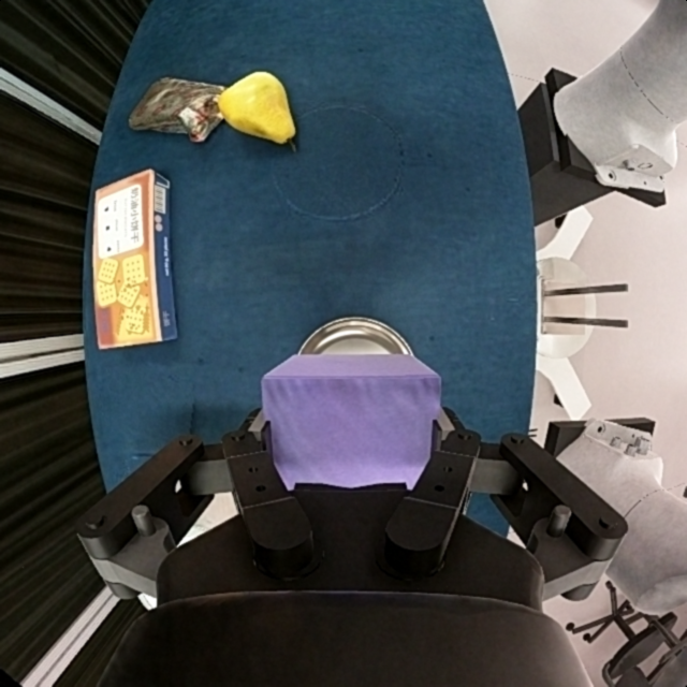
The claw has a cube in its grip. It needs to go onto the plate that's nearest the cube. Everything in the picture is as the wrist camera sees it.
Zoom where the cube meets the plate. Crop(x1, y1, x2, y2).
crop(200, 230, 500, 530)
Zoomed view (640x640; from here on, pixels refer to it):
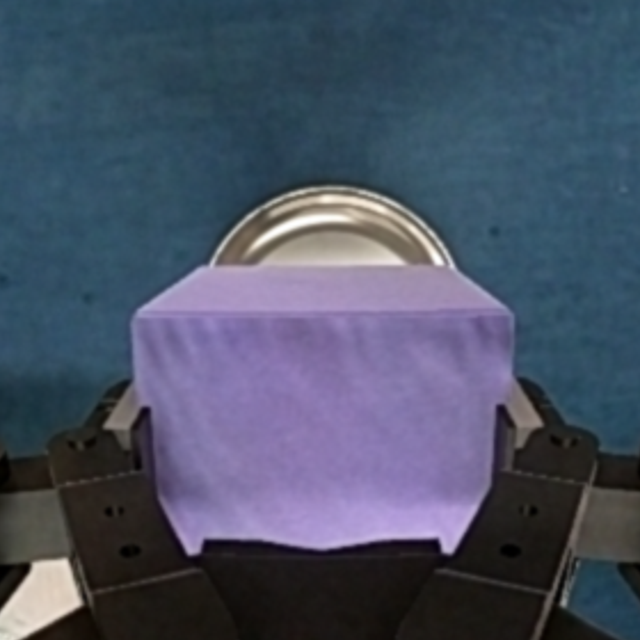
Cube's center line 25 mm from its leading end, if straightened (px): (325, 422)
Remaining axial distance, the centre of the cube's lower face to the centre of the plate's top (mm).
Hard to tell from nearly end-on: about 141 to 177 mm. A look from the side would help.
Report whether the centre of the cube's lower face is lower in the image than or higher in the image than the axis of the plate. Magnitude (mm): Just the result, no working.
14 mm higher
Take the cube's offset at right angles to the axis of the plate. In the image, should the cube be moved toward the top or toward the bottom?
Bottom
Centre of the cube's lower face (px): (325, 392)
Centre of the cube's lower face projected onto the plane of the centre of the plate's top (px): (327, 299)
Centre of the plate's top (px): (331, 327)
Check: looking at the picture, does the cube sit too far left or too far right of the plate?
Too far left
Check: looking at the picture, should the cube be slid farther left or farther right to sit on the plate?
Farther right
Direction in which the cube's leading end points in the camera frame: [0.02, -0.09, 1.00]
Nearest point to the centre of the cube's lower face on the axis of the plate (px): (332, 439)
